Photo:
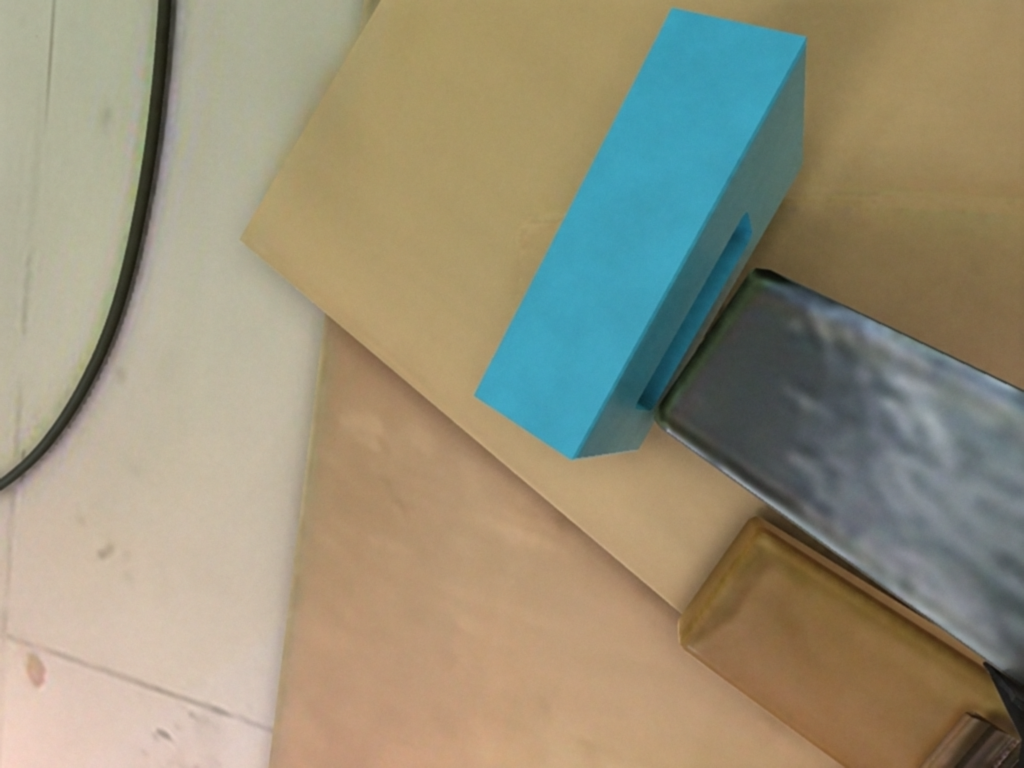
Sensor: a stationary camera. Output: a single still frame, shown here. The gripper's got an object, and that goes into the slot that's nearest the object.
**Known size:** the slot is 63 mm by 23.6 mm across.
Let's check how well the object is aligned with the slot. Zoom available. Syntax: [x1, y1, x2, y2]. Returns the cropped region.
[444, 50, 1024, 630]
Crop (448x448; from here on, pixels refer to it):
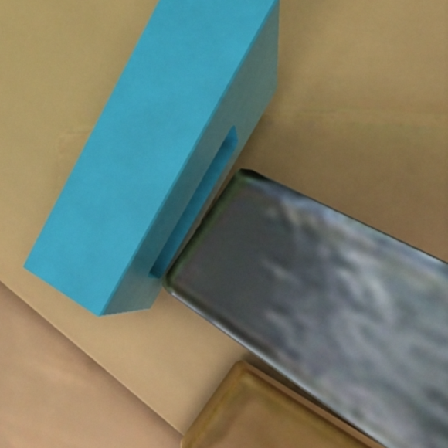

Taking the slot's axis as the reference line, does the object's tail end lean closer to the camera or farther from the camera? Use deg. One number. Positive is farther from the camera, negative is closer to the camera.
-7

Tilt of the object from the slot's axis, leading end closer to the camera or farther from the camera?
farther

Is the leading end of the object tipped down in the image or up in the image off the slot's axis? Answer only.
up

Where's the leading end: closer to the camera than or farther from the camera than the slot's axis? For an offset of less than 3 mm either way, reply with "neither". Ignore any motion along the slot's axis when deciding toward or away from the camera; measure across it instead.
farther

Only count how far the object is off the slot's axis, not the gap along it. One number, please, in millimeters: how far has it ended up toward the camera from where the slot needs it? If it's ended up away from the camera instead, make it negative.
-17.7 mm

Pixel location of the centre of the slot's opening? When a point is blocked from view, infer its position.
[193, 207]

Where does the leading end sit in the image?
[202, 230]

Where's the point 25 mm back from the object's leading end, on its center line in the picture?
[256, 262]

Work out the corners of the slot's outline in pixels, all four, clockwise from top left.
[234, 122], [238, 142], [160, 278], [146, 277]

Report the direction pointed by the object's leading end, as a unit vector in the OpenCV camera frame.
[-0.67, -0.54, 0.51]

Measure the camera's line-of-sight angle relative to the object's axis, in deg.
73

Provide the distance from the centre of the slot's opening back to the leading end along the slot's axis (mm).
3.8

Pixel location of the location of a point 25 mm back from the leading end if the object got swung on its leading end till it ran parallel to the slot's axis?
[259, 258]

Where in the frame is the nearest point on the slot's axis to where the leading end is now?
[202, 212]

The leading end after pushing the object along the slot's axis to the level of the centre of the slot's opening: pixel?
[194, 226]
